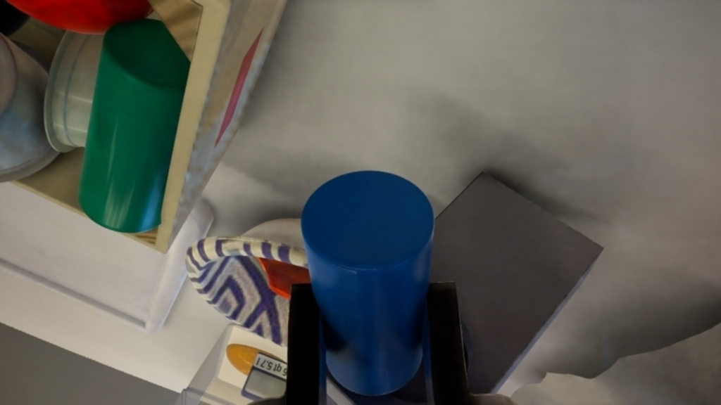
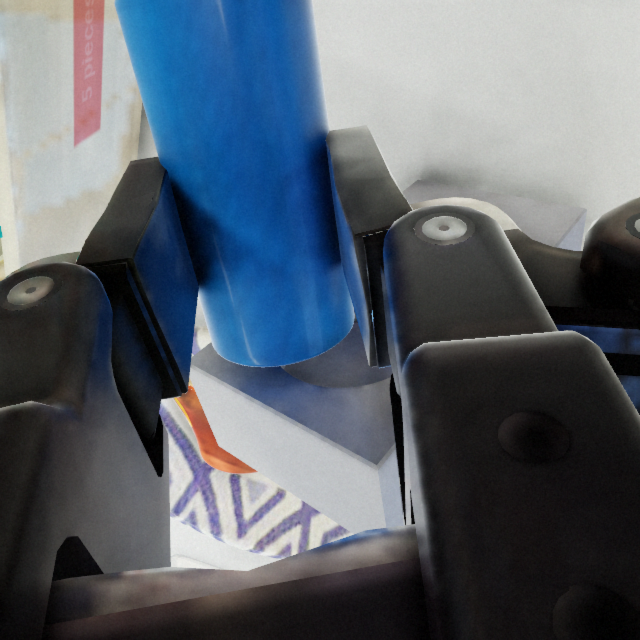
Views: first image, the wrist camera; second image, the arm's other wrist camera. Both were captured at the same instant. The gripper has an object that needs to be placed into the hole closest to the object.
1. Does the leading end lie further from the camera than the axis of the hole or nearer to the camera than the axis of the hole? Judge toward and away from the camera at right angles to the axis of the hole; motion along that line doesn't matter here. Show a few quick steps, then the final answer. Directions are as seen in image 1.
Image 1: leading end at [373, 349], hole at [416, 346]
Image 2: leading end at [283, 327], hole at [349, 330]
Let g be the gap along the axis, d the offset away from image 1's camera, and s the offset to the right in image 1
s ≈ -13.1 mm
In image 1 it looks -2.3 mm out along the axis: 0.34 g + 0.94 d + 0.11 s = -2.3
In image 2 it looks 2.6 mm out along the axis: 0.78 g + 0.63 d = 2.6
Solving: g = 5.8 mm, d = -3.0 mm
=> Nearer

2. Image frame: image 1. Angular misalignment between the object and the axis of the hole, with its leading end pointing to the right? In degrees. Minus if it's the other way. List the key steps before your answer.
Leading end at [373, 349]
50 mm back along its center line: [368, 243]
If it were straight, that would be at [364, 272]
The difference has a component of 3.3 px to the right
At about 4.43 px/mm, that's 3.3 / 4.43 = 0.7 mm
Its rear end leans asin(0.7 / 50) = 1° that way, so its leading end points to the left
=> -1

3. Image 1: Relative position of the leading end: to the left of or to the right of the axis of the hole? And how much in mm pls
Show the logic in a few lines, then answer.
Leading end at [373, 349], hole at [416, 346]
Gap along the axis ≈ 5.7 mm
Pushed straight in, it lands at [374, 355]
Its miss has a component of 42.7 px to the left
Scale that way ≈ 3.26 px/mm
Offset = 42.7 / 3.26 = 13.1 mm
=> 13.1 mm left

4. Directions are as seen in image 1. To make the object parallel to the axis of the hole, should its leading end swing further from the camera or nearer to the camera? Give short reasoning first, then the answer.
If it were straight, the object would be seen about 19° from end-on
It's seen about 28° from end-on
Its rear end leans 28 - 19 = 9° further from the camera, so its leading end points nearer to the camera
=> Further
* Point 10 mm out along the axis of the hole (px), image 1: [417, 334]
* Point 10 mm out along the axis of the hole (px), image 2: [343, 291]
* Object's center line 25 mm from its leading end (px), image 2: [258, 208]
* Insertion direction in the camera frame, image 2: [0.16, 0.78, 0.61]
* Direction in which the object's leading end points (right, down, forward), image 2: [0.15, 0.86, 0.48]
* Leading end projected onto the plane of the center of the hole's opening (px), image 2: [289, 348]

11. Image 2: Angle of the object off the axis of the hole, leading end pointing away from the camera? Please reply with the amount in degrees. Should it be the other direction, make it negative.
-9

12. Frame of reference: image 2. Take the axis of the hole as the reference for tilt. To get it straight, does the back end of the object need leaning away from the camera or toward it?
Toward the camera
